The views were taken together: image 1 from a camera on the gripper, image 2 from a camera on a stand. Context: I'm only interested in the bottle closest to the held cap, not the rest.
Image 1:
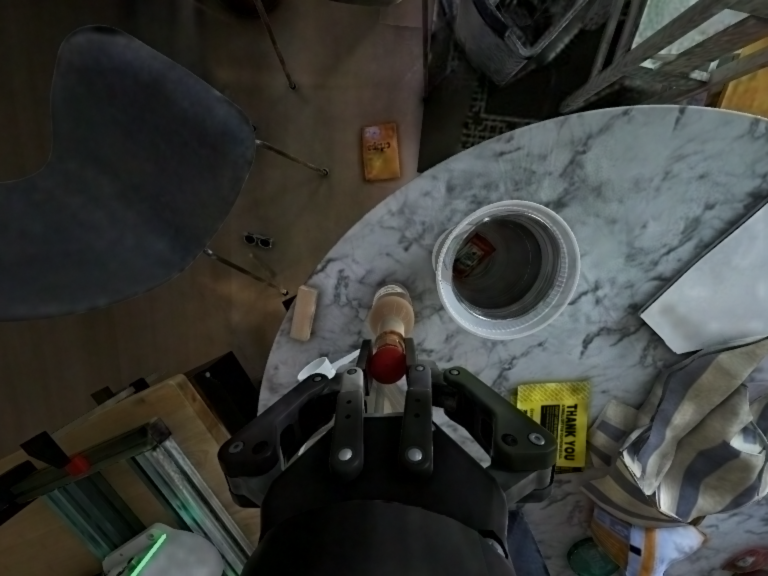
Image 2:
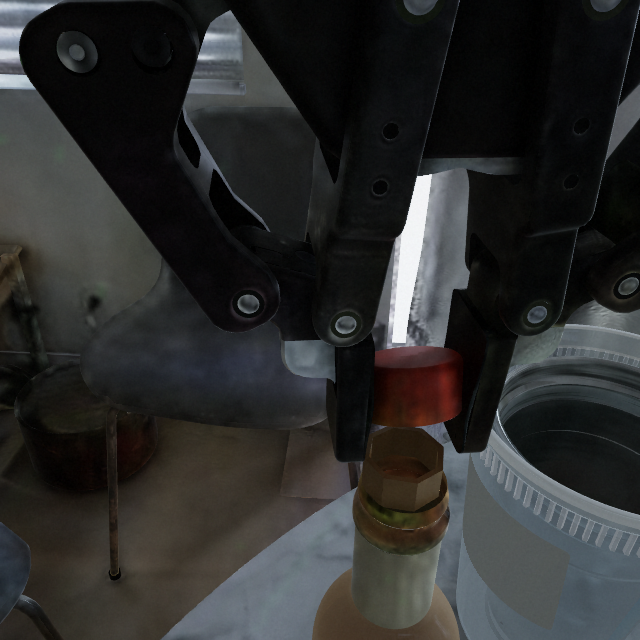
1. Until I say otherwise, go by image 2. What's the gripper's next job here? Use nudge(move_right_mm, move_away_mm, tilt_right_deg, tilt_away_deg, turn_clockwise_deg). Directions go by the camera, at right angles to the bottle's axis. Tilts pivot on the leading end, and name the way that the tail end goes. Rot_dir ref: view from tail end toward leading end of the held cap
nudge(-0.3, -1.1, 9, -21, 0)
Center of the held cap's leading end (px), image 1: [388, 363]
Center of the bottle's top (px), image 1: [388, 356]
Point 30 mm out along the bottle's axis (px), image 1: [387, 378]
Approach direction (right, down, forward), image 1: [0.05, -0.22, 0.97]
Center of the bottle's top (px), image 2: [403, 452]
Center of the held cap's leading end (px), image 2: [410, 409]
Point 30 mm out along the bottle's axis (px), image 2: [415, 354]
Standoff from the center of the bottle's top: 13 mm
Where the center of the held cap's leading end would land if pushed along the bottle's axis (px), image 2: [405, 449]
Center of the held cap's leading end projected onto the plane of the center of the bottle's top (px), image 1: [389, 354]
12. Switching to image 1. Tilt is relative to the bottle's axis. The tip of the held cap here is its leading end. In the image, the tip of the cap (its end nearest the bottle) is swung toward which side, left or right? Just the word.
right
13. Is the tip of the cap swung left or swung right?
It's swung right.
